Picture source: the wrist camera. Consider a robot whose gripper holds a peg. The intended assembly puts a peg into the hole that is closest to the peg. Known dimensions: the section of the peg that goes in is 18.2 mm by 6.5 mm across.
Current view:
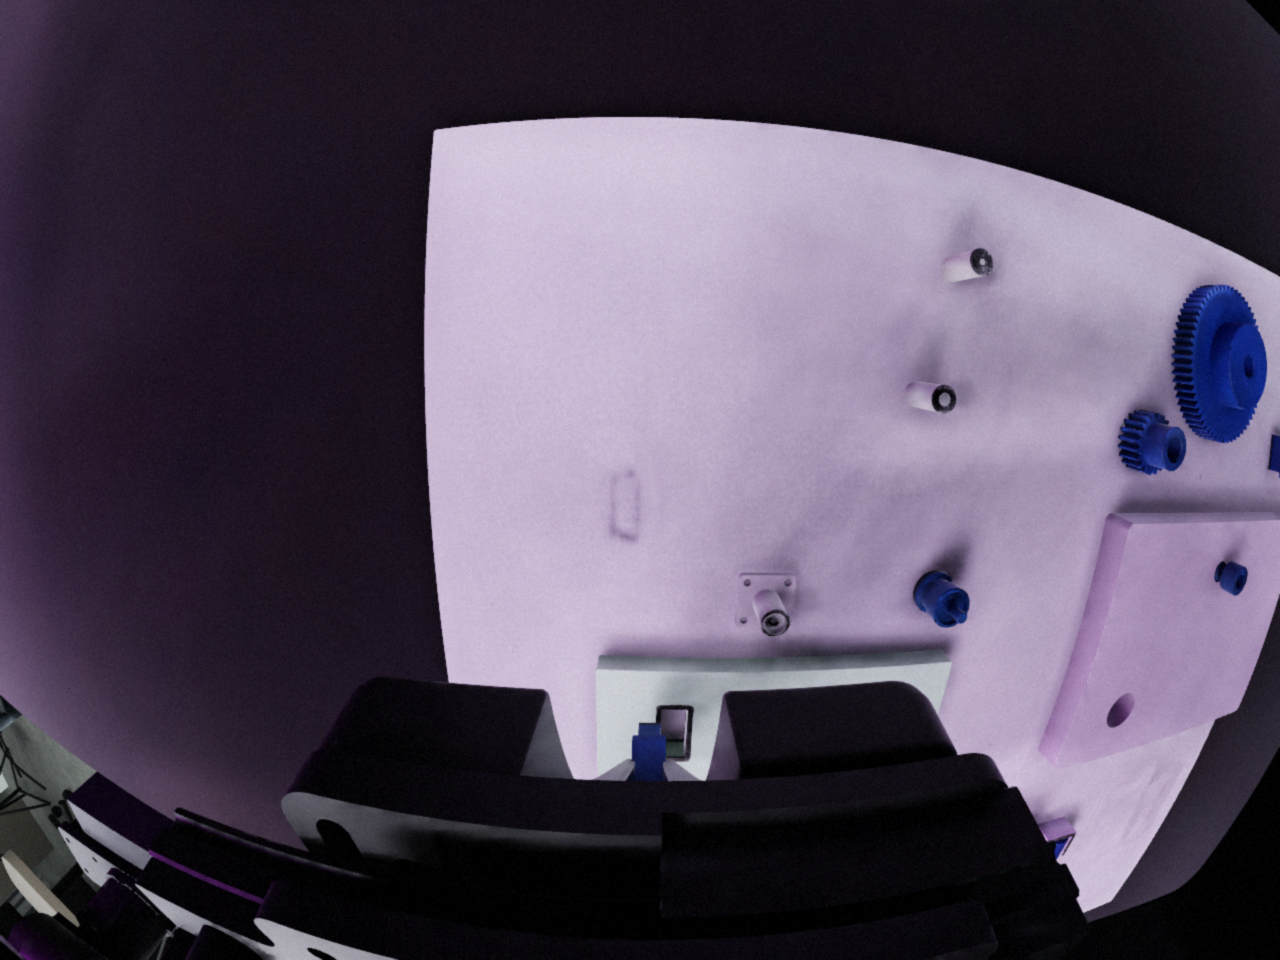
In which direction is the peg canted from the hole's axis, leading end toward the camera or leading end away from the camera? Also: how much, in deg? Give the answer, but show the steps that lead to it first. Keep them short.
Leading end at [650, 747]
10 mm back along its center line: [649, 766]
If it were straight, that would be at [649, 768]
The difference has a component of 1.5 px toward the camera
At about 2.52 px/mm, that's 1.5 / 2.52 = 0.6 mm
Its tail end leans asin(0.6 / 10) = 3° that way, so its leading end points away from the camera
Answer: away, 3 degrees
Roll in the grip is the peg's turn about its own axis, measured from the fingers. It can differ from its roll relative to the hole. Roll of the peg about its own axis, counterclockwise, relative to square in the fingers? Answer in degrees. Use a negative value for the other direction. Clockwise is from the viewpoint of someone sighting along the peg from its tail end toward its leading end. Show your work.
Across its leading end, its midline runs from [639, 746] to [660, 746]
Square in the fingers, that would run from [639, 746] to [660, 747]
So it's rolled about 1° counterclockwise
Answer: 1
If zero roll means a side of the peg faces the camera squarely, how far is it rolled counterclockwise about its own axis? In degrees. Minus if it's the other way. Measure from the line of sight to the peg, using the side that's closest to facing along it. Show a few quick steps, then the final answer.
Across its leading end, its midline runs from [639, 746] to [660, 746]
Square to the camera, that would run from [639, 746] to [660, 747]
So it's rolled about 2° counterclockwise
Answer: 2
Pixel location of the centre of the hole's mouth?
[673, 734]
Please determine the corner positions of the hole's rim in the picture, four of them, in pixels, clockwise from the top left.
[661, 709], [688, 709], [685, 758], [658, 757]
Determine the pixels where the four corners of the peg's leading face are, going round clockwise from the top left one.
[638, 722], [660, 722], [660, 769], [639, 769]
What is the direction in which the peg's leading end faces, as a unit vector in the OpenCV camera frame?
[0.03, -0.16, 0.99]
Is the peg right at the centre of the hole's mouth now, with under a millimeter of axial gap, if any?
no
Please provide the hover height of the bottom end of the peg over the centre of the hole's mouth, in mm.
9.7 mm
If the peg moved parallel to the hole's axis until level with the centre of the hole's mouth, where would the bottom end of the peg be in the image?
[650, 728]
